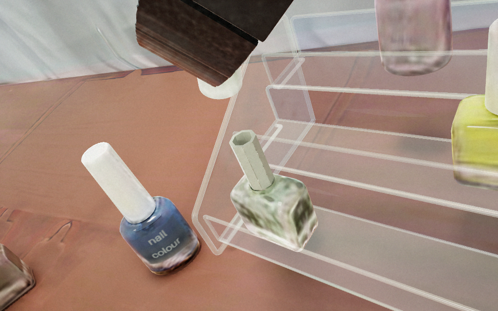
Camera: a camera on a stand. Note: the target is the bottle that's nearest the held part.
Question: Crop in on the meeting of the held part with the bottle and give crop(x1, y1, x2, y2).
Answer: crop(140, 40, 290, 190)
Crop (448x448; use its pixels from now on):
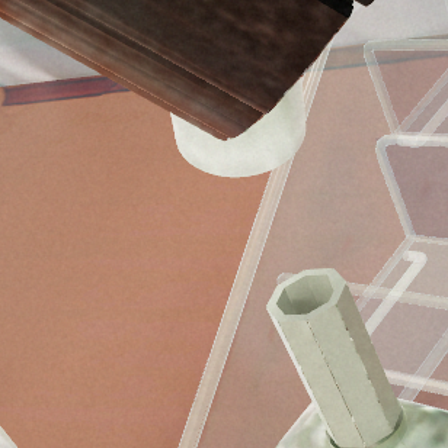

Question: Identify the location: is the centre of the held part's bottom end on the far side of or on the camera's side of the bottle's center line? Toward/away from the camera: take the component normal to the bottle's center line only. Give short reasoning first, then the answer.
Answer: Bottom at (240, 130), bottle at (305, 294)
Gap along the axis ≈ 30.7 mm
Pushed straight on, it lands at (323, 313)
Its miss has a component of 24.0 px towards the camera
Scale that way ≈ 4.03 px/mm
Offset = 24.0 / 4.03 = 6.0 mm
Answer: Camera's side

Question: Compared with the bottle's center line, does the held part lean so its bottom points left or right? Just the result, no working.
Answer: Left

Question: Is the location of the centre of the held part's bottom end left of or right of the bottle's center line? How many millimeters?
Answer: Right, 1.2 mm

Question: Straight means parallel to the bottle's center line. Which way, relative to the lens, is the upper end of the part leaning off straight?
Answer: Toward the lens

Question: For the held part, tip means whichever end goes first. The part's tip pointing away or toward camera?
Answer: away

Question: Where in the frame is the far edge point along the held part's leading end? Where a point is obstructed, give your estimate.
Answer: (226, 88)

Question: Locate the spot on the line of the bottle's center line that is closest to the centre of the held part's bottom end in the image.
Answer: (223, 115)

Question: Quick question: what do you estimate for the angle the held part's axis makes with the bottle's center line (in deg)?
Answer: 22°
